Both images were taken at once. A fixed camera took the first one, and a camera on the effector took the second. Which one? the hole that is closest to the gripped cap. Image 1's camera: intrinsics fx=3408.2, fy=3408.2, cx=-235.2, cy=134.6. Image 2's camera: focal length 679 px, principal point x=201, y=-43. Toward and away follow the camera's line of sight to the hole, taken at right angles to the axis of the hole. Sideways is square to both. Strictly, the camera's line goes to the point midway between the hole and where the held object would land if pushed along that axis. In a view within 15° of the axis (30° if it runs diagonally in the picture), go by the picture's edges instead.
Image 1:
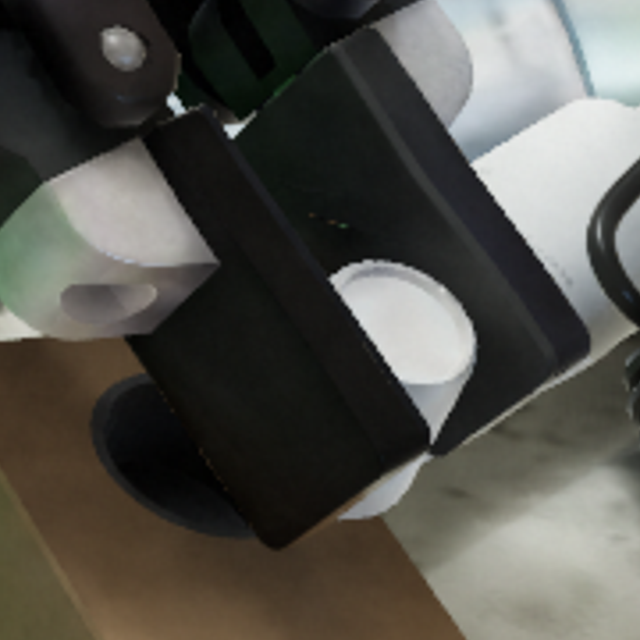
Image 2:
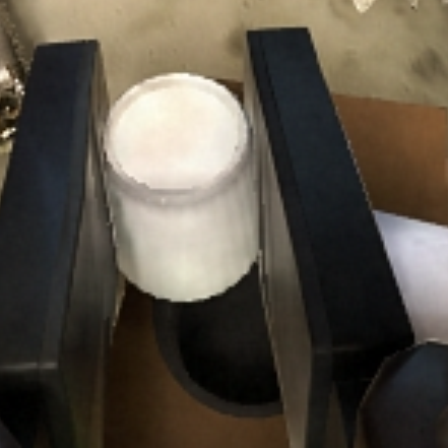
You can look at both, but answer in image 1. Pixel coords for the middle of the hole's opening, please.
x=201, y=453
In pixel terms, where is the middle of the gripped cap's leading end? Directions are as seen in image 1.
x=320, y=444
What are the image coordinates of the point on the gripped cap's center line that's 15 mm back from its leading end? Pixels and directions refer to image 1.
x=381, y=351
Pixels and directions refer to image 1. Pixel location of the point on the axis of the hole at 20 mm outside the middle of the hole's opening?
x=274, y=304
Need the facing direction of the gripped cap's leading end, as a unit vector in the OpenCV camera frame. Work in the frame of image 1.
[-0.26, 0.64, 0.72]
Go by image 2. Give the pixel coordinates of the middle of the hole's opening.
x=248, y=304
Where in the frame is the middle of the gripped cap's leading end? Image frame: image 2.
x=185, y=225
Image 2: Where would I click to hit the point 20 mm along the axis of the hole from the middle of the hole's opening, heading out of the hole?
x=233, y=247
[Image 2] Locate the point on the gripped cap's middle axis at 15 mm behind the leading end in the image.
x=178, y=155
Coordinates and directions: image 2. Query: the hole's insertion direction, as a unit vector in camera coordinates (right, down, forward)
[0.12, 0.65, 0.75]
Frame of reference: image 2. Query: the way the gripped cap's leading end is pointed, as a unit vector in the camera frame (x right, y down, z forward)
[0.03, 0.74, 0.67]
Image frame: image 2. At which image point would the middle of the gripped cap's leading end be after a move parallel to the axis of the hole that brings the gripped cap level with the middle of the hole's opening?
x=192, y=241
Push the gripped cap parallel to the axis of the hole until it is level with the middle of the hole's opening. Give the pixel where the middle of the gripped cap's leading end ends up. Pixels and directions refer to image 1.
x=298, y=486
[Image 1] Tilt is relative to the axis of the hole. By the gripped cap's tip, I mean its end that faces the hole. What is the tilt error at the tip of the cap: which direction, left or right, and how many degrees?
Left, 3°
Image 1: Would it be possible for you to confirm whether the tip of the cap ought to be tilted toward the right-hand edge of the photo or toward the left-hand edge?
It ought to be tilted toward the right-hand edge.
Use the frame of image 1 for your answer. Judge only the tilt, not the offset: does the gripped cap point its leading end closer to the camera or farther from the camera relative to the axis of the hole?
Farther
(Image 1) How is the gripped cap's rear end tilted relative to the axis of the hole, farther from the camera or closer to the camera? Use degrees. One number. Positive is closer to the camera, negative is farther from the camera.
+8
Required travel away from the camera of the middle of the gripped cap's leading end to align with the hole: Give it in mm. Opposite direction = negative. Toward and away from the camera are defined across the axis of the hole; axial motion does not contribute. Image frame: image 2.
-9.2
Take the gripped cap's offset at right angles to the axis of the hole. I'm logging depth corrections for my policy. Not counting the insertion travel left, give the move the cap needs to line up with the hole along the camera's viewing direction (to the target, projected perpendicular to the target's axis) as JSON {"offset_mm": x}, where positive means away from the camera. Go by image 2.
{"offset_mm": -9.2}
